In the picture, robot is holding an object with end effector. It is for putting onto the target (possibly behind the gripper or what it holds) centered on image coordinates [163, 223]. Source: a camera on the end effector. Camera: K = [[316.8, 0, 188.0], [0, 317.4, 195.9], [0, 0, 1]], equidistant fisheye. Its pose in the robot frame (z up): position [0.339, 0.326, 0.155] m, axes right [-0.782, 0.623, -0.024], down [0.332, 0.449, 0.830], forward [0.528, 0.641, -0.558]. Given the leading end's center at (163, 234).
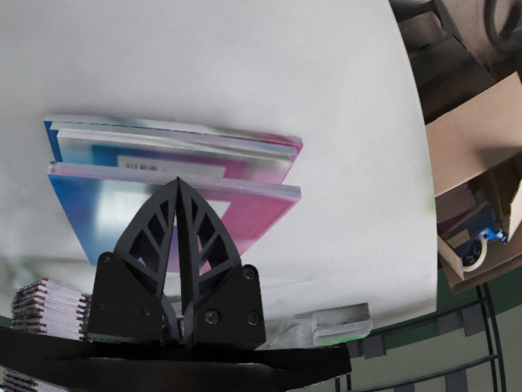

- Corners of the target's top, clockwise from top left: (56, 135), (292, 162), (222, 269), (90, 257)
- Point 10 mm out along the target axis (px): (163, 234)
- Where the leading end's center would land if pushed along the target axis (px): (165, 217)
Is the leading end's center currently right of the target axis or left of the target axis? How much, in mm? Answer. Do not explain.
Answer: Right, 1 mm
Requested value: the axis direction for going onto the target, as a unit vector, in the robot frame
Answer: [0.00, 0.00, -1.00]
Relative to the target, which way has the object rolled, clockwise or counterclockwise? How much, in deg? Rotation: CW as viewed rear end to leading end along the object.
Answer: Clockwise, 1°
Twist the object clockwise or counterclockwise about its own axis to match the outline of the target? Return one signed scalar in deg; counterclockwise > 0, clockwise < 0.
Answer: 1
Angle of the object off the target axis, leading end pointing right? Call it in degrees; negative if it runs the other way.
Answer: -1
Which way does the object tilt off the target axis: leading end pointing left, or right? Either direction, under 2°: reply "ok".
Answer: ok
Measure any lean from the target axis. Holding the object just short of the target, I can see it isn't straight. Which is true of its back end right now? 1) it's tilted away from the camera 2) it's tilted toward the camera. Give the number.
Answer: 1
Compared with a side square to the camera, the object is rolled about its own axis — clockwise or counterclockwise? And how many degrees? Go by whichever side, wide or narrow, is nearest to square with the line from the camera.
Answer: Clockwise, 4°
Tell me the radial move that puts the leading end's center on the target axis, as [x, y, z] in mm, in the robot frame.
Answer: [8.4, 7.7, 0.0]
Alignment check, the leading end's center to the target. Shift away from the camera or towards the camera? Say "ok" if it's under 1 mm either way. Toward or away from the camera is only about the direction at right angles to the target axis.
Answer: Away
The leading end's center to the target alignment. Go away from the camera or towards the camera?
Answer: Away
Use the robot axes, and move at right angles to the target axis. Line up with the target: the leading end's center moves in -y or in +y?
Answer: +y
